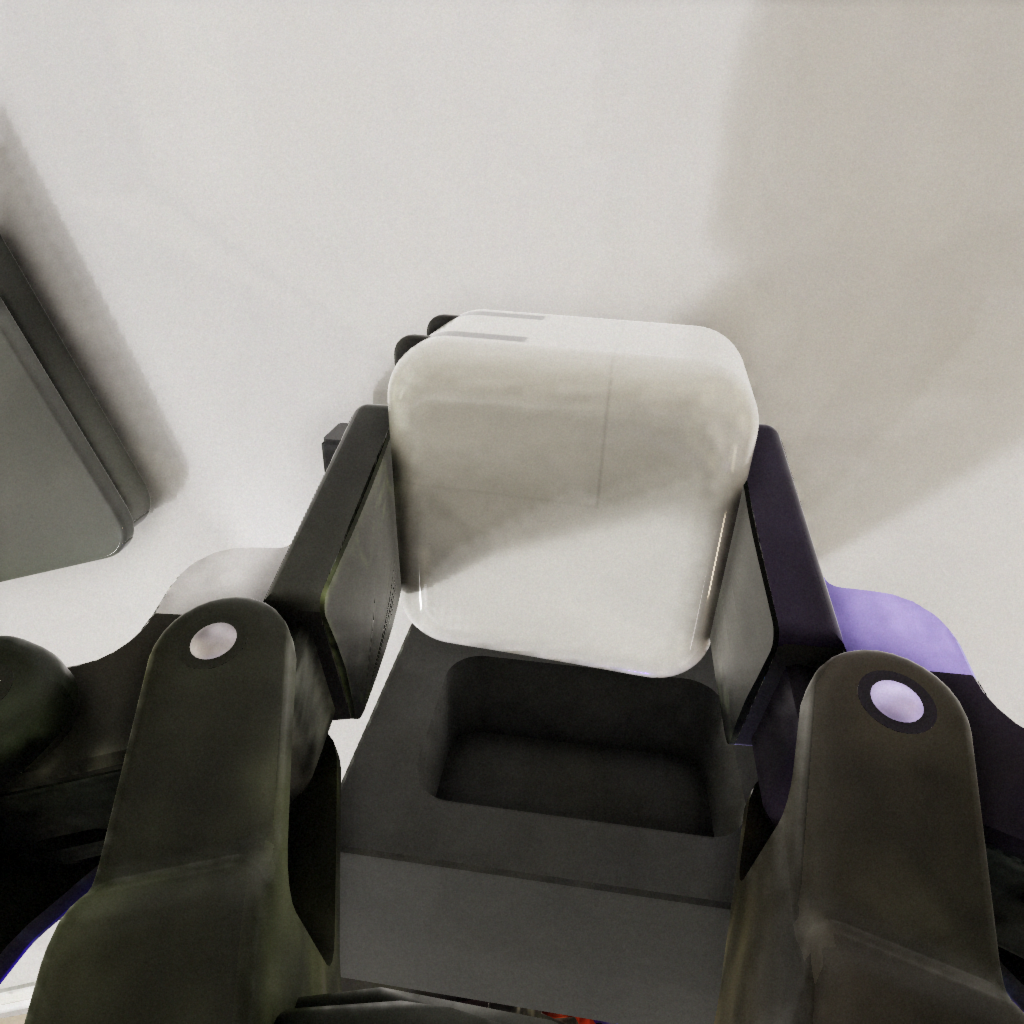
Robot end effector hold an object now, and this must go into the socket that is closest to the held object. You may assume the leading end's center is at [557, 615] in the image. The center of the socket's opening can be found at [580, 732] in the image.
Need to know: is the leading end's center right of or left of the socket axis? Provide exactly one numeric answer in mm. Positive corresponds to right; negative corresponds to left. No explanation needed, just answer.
-5
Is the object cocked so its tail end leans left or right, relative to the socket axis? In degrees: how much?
0°
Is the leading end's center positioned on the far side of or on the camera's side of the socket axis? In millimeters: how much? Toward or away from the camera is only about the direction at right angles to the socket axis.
Far side, 9 mm
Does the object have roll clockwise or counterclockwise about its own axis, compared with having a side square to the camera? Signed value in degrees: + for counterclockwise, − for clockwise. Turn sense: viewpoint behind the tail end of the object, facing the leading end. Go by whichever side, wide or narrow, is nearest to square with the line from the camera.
-7
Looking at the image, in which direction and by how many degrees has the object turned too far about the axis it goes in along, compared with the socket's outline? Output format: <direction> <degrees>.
clockwise 5
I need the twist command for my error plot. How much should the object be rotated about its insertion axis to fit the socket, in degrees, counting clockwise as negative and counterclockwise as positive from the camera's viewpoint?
5°
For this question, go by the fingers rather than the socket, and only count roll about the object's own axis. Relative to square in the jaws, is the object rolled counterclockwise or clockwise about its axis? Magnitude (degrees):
Clockwise, 7°
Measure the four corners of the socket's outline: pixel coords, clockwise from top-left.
[453, 652], [720, 682], [753, 842], [406, 795]
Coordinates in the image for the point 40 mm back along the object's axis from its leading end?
[576, 372]
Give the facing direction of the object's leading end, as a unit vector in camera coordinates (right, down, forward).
[-0.03, 0.88, 0.48]
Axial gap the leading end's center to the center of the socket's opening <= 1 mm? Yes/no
No
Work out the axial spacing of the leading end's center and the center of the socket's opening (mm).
15 mm
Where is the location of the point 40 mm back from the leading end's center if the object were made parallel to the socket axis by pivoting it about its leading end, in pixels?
[575, 370]
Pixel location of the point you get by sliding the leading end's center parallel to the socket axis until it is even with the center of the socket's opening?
[551, 688]
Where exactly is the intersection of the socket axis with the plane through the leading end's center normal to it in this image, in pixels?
[588, 656]
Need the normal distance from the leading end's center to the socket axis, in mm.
11 mm
